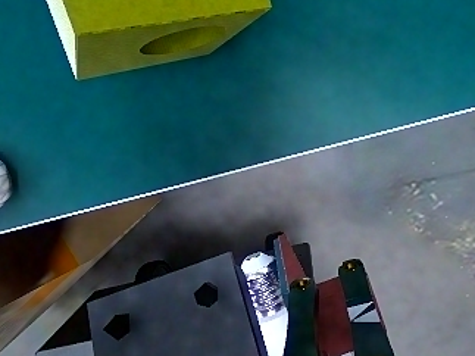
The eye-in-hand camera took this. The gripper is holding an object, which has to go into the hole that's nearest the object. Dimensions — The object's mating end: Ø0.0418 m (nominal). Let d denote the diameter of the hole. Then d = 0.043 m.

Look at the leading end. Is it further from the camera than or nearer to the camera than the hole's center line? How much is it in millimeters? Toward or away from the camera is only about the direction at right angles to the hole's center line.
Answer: Hard to tell from this view: probably between 13.0 mm nearer and 1.0 mm further. A closer look or another angle would help.

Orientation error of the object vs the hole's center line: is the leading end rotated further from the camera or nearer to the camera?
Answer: Further

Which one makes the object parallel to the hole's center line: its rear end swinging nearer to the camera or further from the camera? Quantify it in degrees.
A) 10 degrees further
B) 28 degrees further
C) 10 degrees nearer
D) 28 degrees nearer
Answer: A

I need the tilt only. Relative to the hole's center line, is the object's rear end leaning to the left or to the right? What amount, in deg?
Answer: Right, 2 degrees

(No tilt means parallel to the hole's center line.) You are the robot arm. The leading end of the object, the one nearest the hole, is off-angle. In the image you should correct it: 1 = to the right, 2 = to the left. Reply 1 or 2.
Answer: 1

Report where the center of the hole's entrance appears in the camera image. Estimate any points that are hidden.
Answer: (184, 41)

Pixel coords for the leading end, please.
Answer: (252, 255)

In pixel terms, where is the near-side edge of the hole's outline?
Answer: (181, 30)

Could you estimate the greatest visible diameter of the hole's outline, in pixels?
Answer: 90 px

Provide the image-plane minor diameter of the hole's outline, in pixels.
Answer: 20 px

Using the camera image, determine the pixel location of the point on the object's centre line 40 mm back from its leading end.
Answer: (277, 326)

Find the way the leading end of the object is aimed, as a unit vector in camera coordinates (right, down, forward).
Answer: [-0.33, -0.94, 0.01]

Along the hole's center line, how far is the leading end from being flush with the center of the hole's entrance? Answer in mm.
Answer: 115.9 mm

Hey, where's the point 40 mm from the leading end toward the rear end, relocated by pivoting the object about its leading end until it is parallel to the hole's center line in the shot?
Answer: (273, 320)

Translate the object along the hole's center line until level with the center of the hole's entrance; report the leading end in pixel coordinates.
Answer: (184, 40)

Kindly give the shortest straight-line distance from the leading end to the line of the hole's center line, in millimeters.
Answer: 2.3 mm
